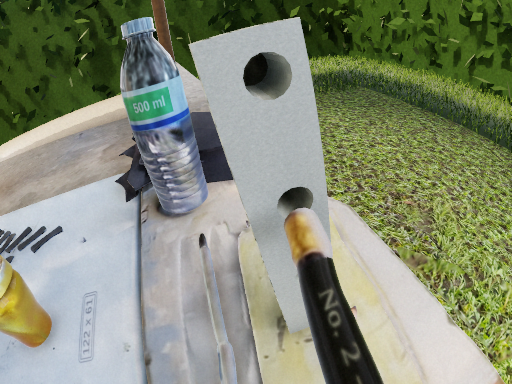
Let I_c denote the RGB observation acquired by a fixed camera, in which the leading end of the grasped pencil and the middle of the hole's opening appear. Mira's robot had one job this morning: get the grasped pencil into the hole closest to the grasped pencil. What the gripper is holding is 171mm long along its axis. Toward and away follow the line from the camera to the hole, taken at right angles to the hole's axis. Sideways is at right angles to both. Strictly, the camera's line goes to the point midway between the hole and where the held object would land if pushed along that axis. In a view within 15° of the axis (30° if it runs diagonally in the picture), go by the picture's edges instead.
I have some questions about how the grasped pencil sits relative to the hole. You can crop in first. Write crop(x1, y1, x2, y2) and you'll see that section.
crop(200, 150, 400, 350)
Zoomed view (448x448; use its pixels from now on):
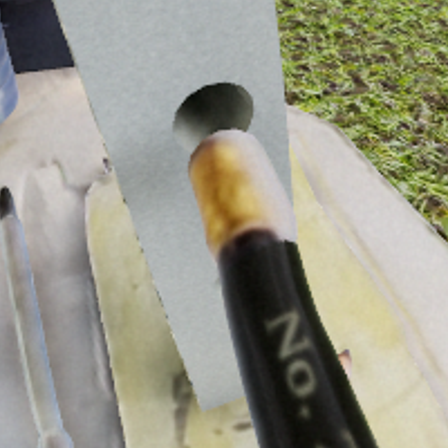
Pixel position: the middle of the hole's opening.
[214, 119]
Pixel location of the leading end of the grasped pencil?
[225, 162]
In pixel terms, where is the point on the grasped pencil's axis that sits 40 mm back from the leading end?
[314, 374]
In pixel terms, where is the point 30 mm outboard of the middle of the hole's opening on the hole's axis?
[297, 254]
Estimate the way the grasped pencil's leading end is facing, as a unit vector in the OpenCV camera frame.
[-0.08, -0.42, 0.91]
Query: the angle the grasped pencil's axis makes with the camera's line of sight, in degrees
34°
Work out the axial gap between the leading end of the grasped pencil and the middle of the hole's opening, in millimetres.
9 mm
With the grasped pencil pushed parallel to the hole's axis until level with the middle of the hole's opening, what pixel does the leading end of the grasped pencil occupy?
[203, 126]
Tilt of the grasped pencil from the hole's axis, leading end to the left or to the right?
Right
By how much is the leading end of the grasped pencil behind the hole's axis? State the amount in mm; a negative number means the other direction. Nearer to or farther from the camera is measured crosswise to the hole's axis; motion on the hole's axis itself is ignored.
0
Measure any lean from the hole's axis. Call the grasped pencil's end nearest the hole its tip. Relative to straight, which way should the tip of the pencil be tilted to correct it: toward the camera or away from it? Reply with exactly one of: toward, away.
toward
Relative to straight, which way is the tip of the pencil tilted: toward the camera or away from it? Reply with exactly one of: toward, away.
away
